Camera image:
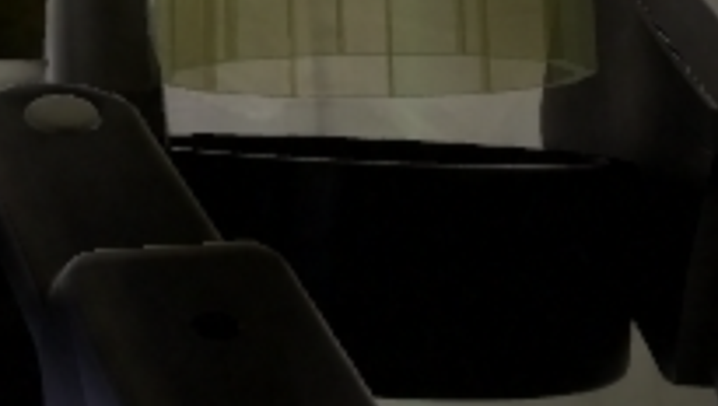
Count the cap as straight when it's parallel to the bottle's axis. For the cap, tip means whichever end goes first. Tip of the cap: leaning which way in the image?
Right
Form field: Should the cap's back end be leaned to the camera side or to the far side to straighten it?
The back end should be leaned 6.9° to the camera side.
